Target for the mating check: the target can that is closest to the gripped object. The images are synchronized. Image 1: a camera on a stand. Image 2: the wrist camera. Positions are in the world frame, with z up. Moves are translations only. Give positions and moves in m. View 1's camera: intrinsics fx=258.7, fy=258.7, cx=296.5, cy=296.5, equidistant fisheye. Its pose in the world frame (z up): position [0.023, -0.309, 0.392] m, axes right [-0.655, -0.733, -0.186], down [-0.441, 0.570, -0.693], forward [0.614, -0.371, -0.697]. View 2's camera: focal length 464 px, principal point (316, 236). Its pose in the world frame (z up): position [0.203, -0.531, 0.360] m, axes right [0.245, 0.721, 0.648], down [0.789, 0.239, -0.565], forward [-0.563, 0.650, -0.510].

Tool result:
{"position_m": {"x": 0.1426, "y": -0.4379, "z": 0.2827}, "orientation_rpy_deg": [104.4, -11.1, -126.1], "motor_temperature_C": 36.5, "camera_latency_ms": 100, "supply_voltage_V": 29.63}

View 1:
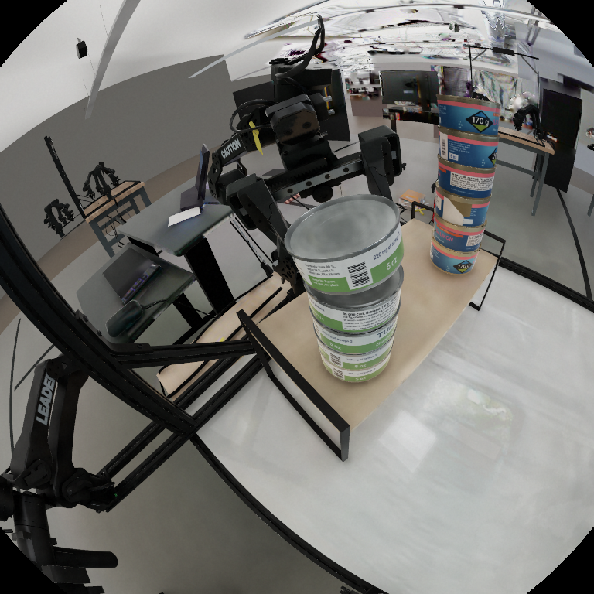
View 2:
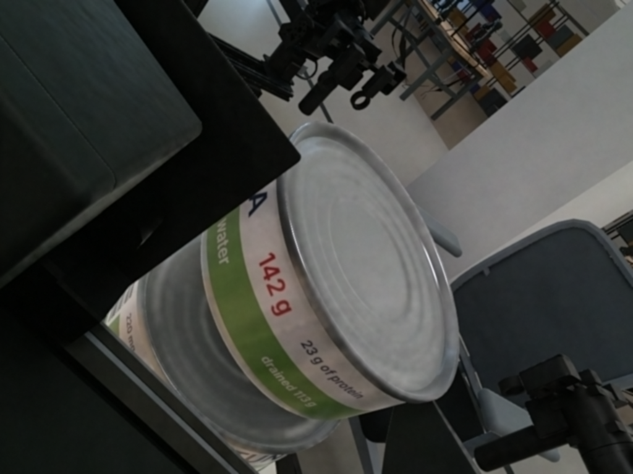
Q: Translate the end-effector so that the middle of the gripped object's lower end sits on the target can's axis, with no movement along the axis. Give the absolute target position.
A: {"x": 0.1454, "y": -0.4413, "z": 0.2827}
